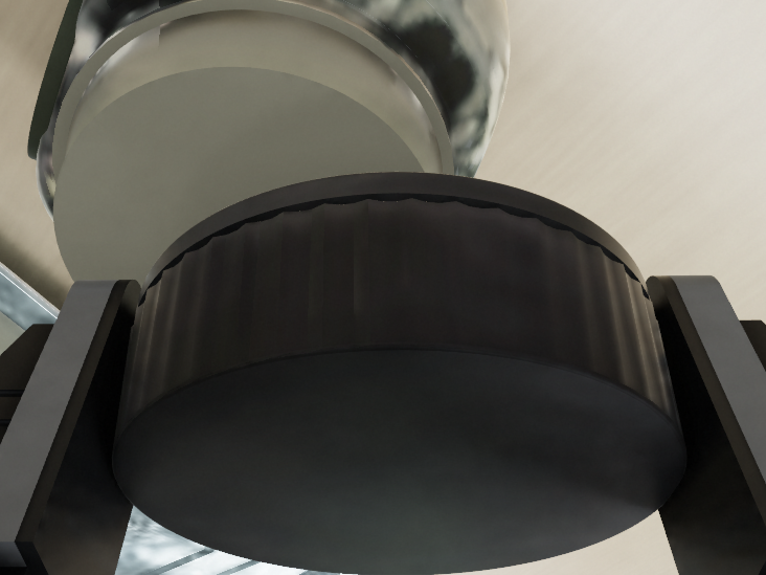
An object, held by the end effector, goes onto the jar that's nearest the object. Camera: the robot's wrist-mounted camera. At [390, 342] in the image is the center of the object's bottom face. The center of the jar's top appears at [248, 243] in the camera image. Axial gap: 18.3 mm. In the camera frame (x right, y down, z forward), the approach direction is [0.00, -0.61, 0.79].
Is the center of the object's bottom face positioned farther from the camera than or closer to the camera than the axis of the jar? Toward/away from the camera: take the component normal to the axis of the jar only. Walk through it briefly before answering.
Leading end at [390, 342], jar at [248, 243]
Gap along the axis ≈ 18.3 mm
Pushed straight on, it lands at [385, 253]
Its miss has a component of 3.5 px farther from the camera
Scale that way ≈ 5.46 px/mm
Offset = 3.5 / 5.46 = 0.6 mm
Answer: Farther
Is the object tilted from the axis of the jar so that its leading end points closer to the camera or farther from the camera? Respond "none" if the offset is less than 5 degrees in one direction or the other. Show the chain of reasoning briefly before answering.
If it were straight, the object would be seen about 45° from end-on
It's seen about 58° from end-on
Its tail end leans 58 - 45 = 13° farther from the camera, so its leading end points closer to the camera
Answer: Closer
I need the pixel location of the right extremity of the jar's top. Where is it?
[439, 253]
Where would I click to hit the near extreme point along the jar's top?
[245, 65]
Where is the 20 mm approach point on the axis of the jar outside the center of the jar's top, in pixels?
[233, 342]
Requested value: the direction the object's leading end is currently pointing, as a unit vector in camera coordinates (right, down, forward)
[0.01, -0.78, 0.62]
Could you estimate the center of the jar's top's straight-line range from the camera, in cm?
11.7 cm
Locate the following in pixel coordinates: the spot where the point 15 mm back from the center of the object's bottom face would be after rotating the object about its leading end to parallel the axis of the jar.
[396, 436]
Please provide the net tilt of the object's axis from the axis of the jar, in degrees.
14 degrees
